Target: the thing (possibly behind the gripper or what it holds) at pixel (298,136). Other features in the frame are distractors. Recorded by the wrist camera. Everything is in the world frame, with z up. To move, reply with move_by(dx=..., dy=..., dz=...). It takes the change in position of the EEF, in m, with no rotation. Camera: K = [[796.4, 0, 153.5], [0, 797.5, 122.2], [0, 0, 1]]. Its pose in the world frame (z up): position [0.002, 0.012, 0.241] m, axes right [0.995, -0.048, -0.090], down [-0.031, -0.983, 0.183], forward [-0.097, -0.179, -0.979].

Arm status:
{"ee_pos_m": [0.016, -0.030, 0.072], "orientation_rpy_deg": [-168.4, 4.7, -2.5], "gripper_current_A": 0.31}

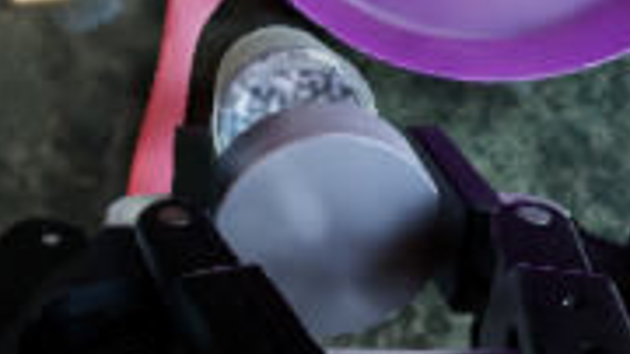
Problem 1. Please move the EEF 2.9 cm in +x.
move_by(dx=0.029, dy=0.000, dz=0.000)

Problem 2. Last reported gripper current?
0.31 A
